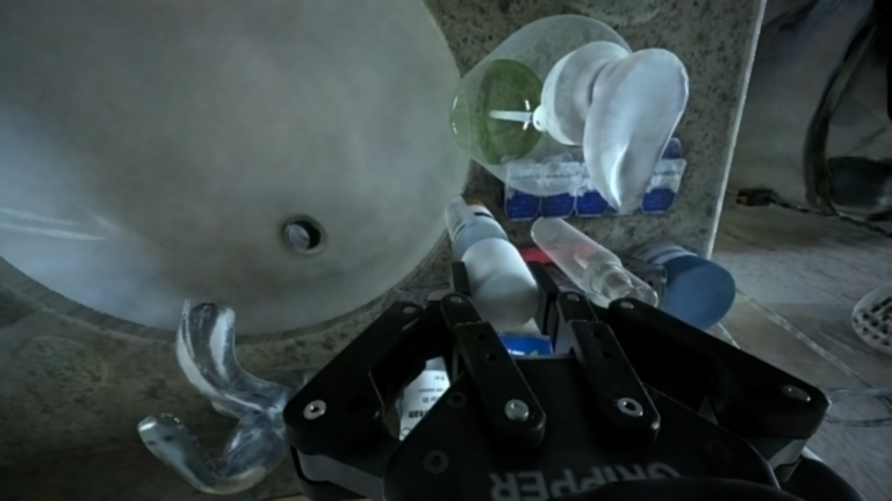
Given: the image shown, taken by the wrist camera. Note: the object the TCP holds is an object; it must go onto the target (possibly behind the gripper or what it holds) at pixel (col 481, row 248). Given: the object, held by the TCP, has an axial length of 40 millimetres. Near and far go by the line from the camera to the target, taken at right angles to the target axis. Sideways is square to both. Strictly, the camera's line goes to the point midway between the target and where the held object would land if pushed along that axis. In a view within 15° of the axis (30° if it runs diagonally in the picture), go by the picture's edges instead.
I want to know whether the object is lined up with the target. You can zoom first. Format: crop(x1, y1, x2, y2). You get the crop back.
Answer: crop(410, 190, 540, 320)
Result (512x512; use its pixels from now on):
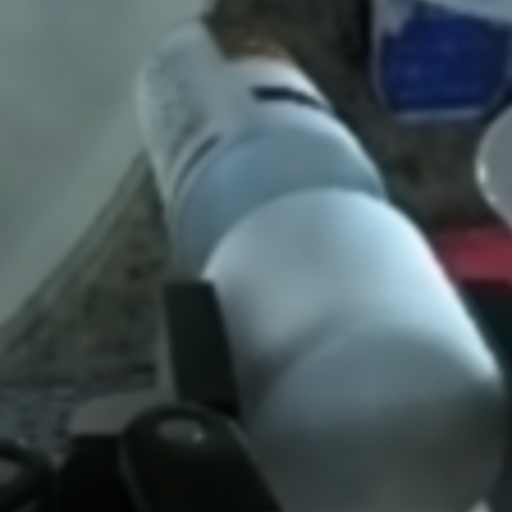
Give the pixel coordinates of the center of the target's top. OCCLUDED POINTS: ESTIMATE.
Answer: (281, 229)
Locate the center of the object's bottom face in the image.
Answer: (317, 299)
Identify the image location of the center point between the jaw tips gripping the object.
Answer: (326, 342)
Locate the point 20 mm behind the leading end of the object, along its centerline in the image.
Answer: (340, 364)
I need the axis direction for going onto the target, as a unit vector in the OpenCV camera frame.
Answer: [-0.08, -0.38, 0.92]
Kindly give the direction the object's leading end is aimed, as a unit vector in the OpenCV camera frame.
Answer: [-0.02, -0.38, 0.93]
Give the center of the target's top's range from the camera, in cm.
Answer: 20.2 cm
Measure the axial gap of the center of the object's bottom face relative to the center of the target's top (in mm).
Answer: 21.3
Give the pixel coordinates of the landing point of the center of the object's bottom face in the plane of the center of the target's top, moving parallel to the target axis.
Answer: (289, 242)
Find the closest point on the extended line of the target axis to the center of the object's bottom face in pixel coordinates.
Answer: (308, 284)
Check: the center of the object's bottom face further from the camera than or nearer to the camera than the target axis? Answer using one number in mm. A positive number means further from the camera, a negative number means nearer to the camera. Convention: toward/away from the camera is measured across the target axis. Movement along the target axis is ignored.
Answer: 2.8
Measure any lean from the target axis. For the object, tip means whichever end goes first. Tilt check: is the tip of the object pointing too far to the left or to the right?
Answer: right
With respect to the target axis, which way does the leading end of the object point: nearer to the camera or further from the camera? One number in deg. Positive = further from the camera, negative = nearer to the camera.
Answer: 2
